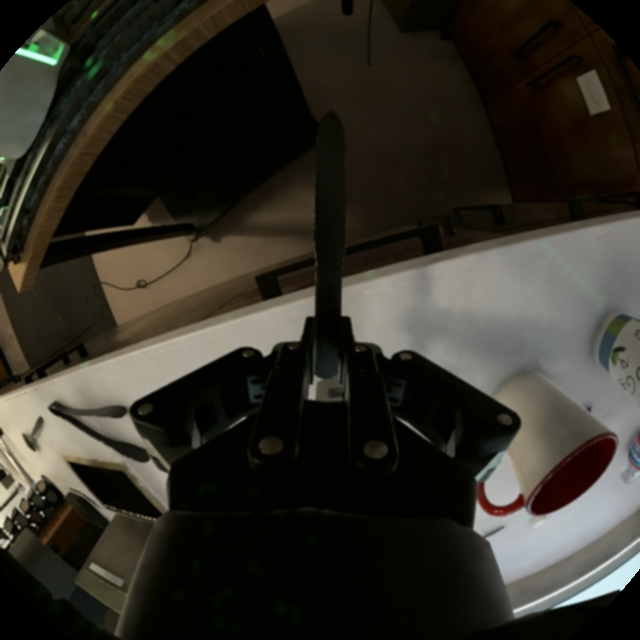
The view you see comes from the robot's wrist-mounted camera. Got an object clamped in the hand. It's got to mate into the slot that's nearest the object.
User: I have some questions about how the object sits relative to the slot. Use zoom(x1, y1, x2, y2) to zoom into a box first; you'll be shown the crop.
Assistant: zoom(250, 300, 410, 460)
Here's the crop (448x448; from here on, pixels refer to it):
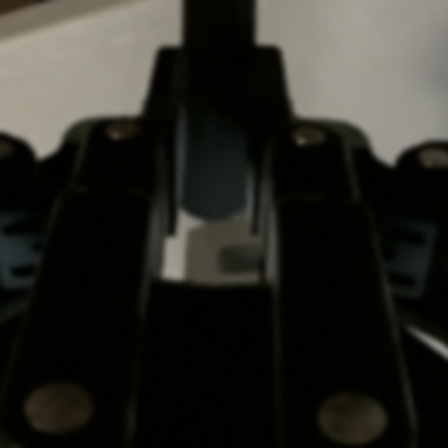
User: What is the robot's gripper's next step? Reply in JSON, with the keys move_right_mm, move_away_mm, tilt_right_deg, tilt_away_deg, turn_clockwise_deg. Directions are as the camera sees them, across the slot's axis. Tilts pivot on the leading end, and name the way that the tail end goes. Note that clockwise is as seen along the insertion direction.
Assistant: {"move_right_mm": 9.0, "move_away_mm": -1.3, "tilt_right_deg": -12, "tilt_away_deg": -16, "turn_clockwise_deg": 11}
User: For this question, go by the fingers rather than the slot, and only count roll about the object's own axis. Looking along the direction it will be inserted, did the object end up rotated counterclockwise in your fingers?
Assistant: Yes
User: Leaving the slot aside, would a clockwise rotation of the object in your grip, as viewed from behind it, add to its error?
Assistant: No
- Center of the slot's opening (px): (262, 257)
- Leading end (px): (214, 221)
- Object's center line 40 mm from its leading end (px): (219, 44)
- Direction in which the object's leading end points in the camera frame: [-0.02, 0.96, 0.29]
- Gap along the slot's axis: 13 mm
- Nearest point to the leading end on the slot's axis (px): (255, 217)
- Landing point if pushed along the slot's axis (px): (223, 261)
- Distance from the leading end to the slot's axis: 9 mm
